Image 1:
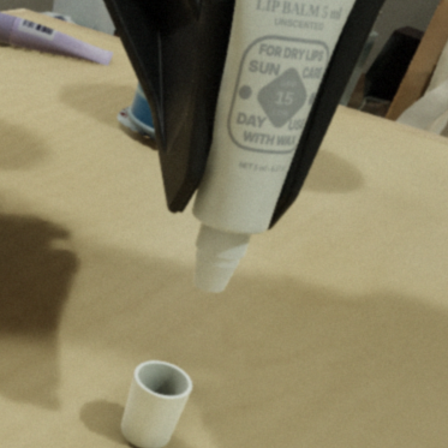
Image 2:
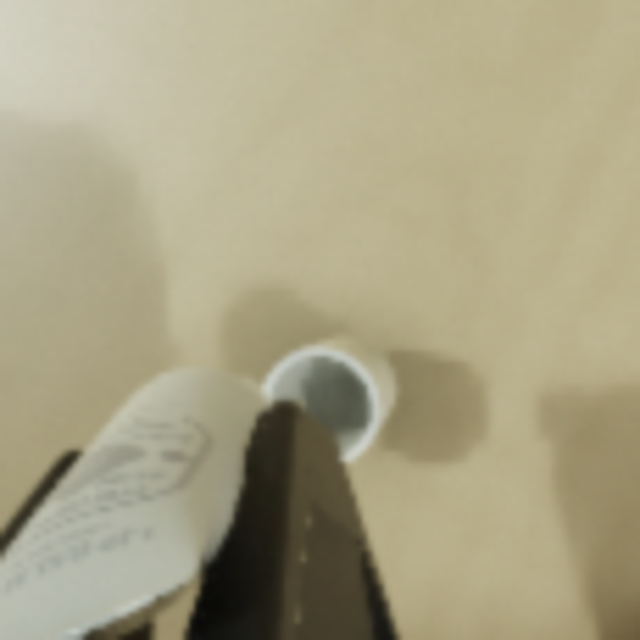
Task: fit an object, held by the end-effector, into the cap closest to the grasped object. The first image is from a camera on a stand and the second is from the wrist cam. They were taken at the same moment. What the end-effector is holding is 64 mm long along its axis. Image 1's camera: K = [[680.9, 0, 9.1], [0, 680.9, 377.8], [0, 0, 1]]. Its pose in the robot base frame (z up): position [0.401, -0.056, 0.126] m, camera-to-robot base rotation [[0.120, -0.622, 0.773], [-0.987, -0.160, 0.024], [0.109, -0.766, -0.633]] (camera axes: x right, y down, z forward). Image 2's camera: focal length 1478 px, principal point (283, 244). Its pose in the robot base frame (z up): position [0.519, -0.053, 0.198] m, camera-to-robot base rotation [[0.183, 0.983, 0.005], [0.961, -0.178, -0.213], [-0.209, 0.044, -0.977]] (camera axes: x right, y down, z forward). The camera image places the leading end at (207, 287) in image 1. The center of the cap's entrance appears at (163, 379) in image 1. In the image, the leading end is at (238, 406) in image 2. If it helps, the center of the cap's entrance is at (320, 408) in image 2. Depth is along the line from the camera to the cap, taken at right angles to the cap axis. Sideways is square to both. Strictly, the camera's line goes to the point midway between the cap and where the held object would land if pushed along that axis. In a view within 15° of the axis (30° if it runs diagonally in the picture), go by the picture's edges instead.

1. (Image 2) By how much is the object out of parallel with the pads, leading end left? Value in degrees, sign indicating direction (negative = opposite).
3
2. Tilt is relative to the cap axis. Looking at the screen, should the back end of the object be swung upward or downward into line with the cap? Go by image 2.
upward
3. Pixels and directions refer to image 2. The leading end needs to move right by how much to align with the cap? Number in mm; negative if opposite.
2.7
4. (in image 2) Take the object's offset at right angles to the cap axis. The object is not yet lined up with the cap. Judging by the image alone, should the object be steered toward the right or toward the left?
Toward the right
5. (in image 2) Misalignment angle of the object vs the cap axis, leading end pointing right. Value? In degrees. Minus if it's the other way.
-1
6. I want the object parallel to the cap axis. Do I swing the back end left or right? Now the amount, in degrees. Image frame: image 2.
Left, 1 deg
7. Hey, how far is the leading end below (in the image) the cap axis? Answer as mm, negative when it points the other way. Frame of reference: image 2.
-4.8
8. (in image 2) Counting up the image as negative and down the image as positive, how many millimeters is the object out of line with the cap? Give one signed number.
-4.8 mm
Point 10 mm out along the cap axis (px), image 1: (173, 348)
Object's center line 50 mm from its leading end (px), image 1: (284, 37)
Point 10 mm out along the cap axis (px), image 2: (304, 421)
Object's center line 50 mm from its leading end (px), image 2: (85, 582)
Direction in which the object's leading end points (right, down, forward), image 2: [0.19, -0.14, 0.97]
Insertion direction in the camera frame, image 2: [0.21, -0.04, 0.98]
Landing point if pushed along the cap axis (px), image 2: (298, 369)
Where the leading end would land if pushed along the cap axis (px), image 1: (171, 393)
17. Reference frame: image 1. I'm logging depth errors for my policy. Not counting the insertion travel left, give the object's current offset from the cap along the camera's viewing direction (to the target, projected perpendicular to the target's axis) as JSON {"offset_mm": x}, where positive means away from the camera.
{"offset_mm": -4.6}
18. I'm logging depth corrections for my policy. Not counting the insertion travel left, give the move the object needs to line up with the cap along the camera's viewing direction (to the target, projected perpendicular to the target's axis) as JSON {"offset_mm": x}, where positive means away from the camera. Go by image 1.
{"offset_mm": 4.6}
